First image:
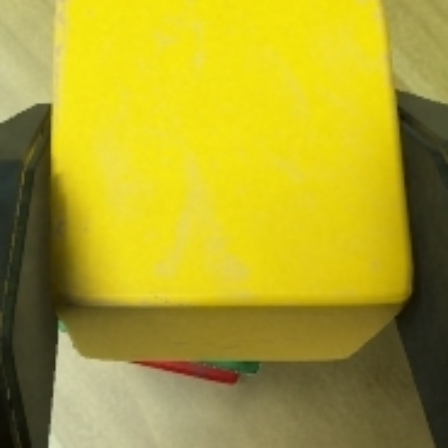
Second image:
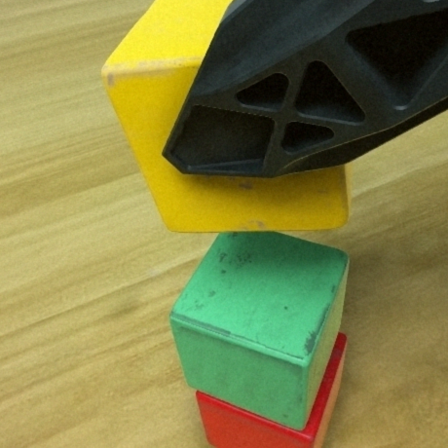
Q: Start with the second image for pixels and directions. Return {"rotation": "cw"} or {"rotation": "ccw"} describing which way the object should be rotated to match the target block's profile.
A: {"rotation": "cw"}

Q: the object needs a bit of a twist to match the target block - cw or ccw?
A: cw

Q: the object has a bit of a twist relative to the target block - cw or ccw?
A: ccw

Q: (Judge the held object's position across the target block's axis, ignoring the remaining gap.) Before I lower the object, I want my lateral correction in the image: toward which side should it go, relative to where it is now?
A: The left.

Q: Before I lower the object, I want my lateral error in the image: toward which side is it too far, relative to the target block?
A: The right.

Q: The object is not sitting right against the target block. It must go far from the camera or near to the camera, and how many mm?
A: Near to the camera, by 4.5 mm.

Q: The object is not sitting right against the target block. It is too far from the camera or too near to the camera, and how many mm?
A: Too far from the camera, by 4.5 mm.

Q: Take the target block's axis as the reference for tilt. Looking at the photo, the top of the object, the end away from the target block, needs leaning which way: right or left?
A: right

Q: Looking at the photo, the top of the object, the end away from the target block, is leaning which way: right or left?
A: left

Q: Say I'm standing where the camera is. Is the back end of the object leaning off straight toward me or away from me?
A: Away

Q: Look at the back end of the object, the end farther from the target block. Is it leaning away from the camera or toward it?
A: Away

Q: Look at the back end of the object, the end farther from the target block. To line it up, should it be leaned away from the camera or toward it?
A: Toward it
